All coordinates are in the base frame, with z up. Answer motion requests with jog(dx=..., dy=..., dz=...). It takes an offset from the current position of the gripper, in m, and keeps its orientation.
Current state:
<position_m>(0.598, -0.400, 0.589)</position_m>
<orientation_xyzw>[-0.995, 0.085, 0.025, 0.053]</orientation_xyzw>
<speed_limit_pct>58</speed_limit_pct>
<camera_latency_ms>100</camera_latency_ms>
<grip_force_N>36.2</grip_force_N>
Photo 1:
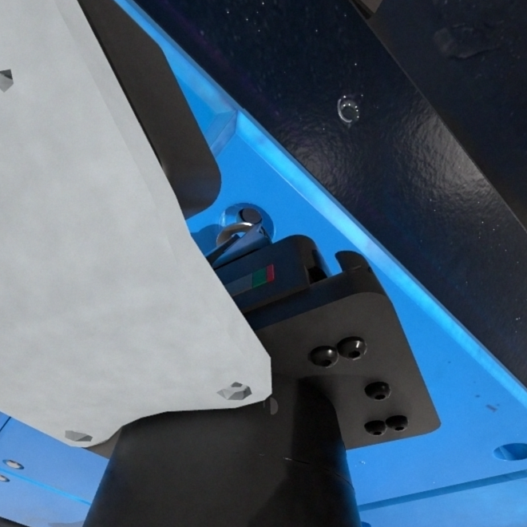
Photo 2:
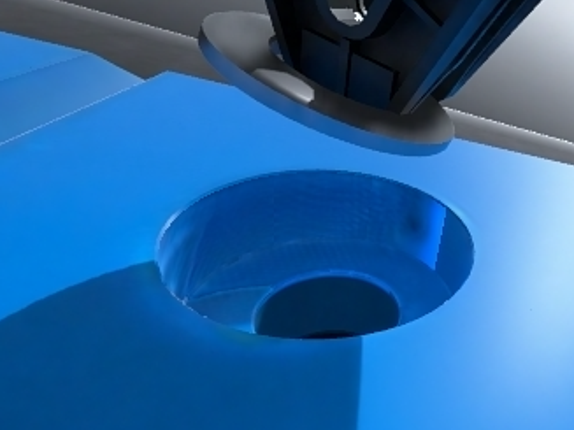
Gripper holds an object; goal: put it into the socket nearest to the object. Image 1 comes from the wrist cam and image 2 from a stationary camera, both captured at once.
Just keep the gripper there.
jog(dx=0.000, dy=0.000, dz=0.000)
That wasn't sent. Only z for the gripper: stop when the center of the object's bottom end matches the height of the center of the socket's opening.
jog(dx=0.000, dy=0.000, dz=-0.022)
